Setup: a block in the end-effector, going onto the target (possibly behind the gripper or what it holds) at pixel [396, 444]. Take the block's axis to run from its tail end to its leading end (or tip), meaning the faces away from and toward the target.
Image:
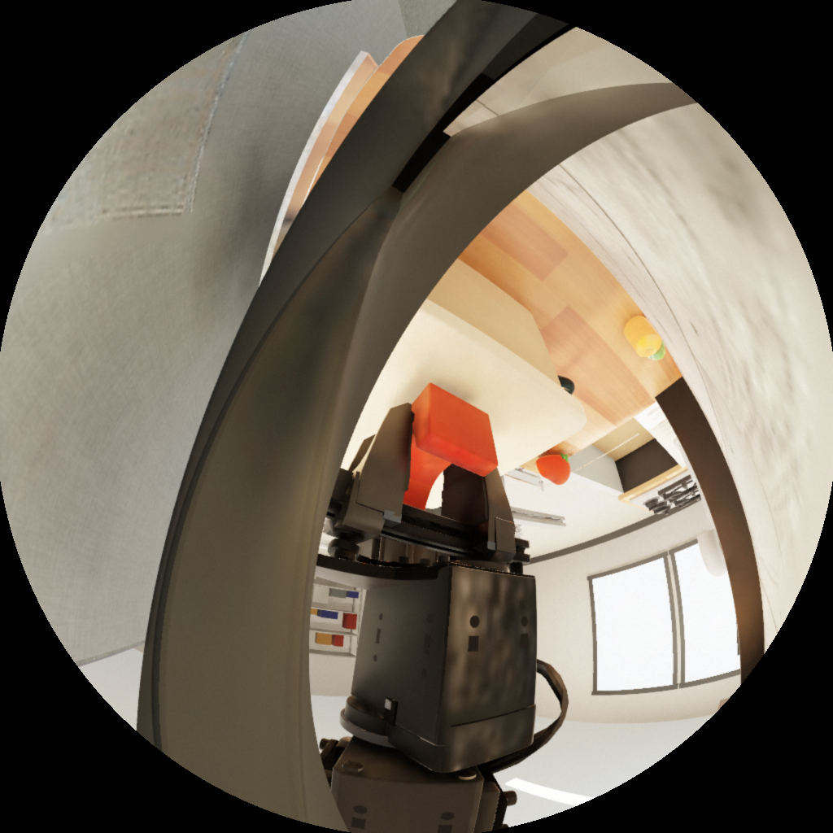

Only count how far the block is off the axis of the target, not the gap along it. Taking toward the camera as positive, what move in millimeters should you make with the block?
-19 mm
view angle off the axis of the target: 58°
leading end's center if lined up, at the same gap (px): x=395, y=459
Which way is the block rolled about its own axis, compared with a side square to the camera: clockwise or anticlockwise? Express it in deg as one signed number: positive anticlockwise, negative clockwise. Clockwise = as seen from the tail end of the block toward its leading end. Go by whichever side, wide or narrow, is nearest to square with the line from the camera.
-31
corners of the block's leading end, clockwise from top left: x=430, y=380, x=489, y=413, x=414, y=482, x=364, y=462
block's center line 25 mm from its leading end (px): x=419, y=485
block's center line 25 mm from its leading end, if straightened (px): x=419, y=491
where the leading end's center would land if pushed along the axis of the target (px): x=421, y=424
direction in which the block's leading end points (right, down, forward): [0.04, -0.67, 0.74]
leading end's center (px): x=420, y=440
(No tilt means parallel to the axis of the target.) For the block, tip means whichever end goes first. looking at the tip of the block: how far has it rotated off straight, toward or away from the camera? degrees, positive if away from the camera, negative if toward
+10°
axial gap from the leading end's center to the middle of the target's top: 9 mm
